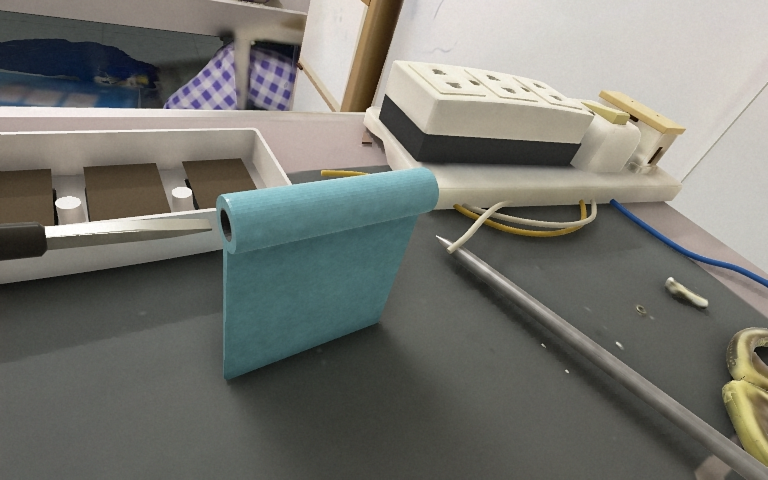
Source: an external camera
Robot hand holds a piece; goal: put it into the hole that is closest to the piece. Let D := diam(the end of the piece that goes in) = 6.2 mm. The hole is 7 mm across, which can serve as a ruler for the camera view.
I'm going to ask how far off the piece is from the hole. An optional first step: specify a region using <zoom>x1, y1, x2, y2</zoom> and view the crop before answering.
<zoom>20, 90, 270, 340</zoom>
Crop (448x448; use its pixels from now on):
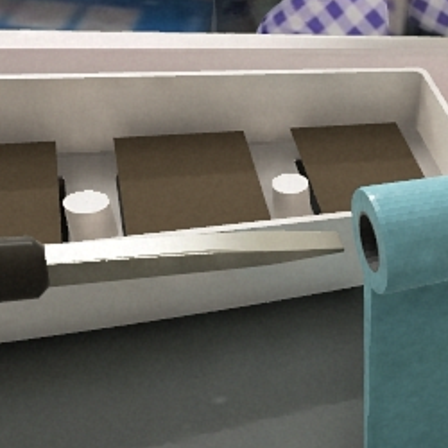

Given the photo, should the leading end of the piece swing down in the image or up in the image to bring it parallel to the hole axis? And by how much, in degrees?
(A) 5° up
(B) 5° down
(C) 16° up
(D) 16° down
A

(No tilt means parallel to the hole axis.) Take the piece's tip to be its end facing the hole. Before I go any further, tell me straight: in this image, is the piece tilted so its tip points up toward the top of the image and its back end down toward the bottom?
No

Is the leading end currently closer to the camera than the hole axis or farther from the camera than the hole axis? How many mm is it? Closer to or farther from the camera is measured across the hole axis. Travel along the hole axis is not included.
0.2 mm closer

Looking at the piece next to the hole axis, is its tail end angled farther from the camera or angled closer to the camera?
closer

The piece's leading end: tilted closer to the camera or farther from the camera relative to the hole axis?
farther
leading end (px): [341, 241]
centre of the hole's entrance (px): [368, 241]
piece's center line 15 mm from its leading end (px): [198, 253]
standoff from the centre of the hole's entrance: 3.2 mm
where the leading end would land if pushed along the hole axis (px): [368, 236]
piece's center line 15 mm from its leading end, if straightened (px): [200, 265]
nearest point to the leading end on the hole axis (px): [341, 246]
